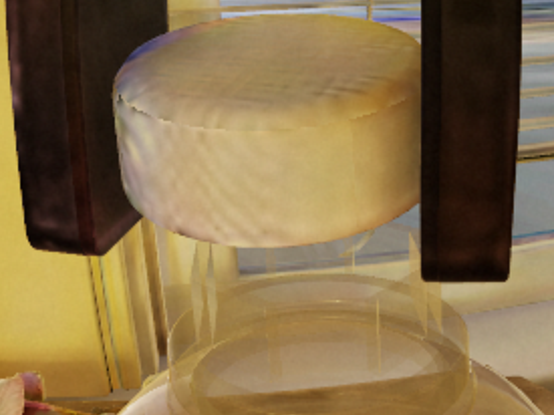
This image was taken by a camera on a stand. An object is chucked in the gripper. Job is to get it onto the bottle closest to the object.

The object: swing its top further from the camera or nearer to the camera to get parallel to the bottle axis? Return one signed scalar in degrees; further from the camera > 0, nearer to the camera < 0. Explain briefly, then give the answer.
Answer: Leading end at (281, 166)
10 mm back along its center line: (273, 63)
If it were straight, that would be at (276, 59)
The difference has a component of 3.2 px nearer to the camera
At about 2.06 px/mm, that's 3.2 / 2.06 = 1.6 mm
Its top leans asin(1.6 / 10) = 9° that way, so its leading end points further from the camera
Final answer: 9

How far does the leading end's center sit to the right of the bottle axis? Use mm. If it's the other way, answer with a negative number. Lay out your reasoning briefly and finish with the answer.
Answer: Leading end at (281, 166), bottle at (314, 254)
Gap along the axis ≈ 8.3 mm
Pushed straight on, it lands at (285, 249)
Its miss has a component of 28.3 px to the left
Scale that way ≈ 10.71 px/mm
Offset = 28.3 / 10.71 = 2.6 mm
Final answer: -2.6

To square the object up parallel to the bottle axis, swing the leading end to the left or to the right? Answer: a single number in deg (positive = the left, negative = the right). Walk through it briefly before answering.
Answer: Leading end at (281, 166)
10 mm back along its center line: (273, 63)
If it were straight, that would be at (276, 59)
The difference has a component of 3.2 px to the left
At about 11.25 px/mm, that's 3.2 / 11.25 = 0.3 mm
Its top leans asin(0.3 / 10) = 2° that way, so its leading end points to the right
Final answer: 2

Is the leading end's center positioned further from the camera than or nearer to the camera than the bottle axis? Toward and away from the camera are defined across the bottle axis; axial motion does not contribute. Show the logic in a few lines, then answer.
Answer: Leading end at (281, 166), bottle at (314, 254)
Gap along the axis ≈ 8.3 mm
Pushed straight on, it lands at (285, 249)
Its miss has a component of 6.0 px further from the camera
Scale that way ≈ 4.13 px/mm
Offset = 6.0 / 4.13 = 1.5 mm
Final answer: Further

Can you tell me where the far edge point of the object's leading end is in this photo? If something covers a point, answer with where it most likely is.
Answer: (280, 105)

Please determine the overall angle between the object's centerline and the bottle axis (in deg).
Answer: 9
